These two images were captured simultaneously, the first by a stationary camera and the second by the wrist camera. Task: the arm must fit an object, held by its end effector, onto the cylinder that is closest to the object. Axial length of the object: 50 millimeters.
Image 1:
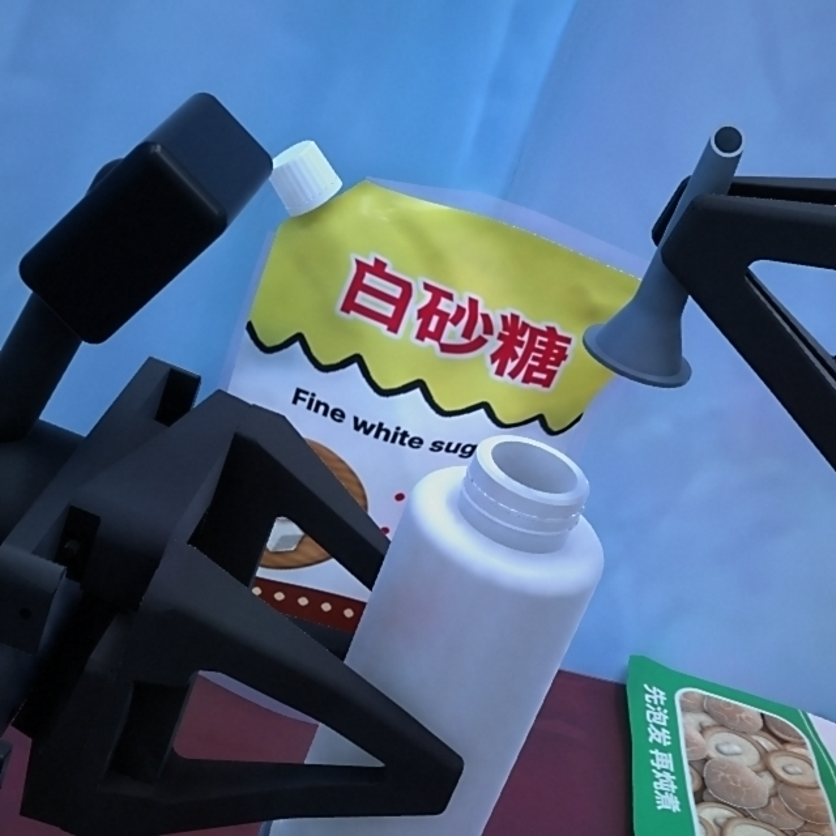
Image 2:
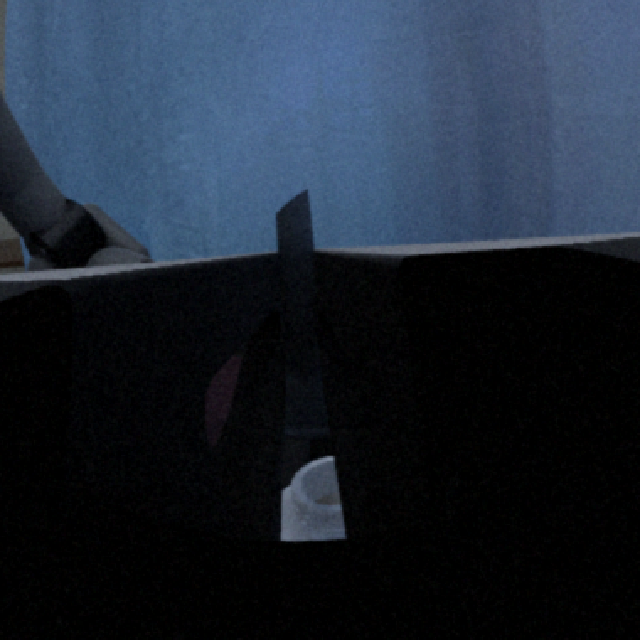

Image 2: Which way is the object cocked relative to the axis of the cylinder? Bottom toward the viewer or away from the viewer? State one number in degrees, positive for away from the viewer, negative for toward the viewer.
-1
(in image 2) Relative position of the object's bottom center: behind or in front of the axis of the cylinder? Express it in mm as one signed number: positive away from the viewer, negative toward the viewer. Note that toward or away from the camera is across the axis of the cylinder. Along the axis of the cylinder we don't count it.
-8.6
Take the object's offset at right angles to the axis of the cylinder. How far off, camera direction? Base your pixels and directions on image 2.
8.6 mm too close to the camera.
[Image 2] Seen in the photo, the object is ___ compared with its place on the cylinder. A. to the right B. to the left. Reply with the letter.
B
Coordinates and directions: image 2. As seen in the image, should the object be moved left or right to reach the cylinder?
Right
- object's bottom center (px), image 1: (636,357)
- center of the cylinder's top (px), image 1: (534,466)
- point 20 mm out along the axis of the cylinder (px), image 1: (570,385)
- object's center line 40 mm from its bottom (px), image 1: (713,175)
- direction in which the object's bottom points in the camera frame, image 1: [-0.31, 0.84, 0.45]
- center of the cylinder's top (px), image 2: (334,481)
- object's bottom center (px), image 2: (309,410)
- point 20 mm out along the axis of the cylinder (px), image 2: (330,427)
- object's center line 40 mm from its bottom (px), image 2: (294,238)
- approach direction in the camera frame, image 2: [0.07, 0.98, 0.20]
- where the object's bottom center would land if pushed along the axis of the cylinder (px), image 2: (319,504)
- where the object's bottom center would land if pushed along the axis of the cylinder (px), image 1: (576,488)
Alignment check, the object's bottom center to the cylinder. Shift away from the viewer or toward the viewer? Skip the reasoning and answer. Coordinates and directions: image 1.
away
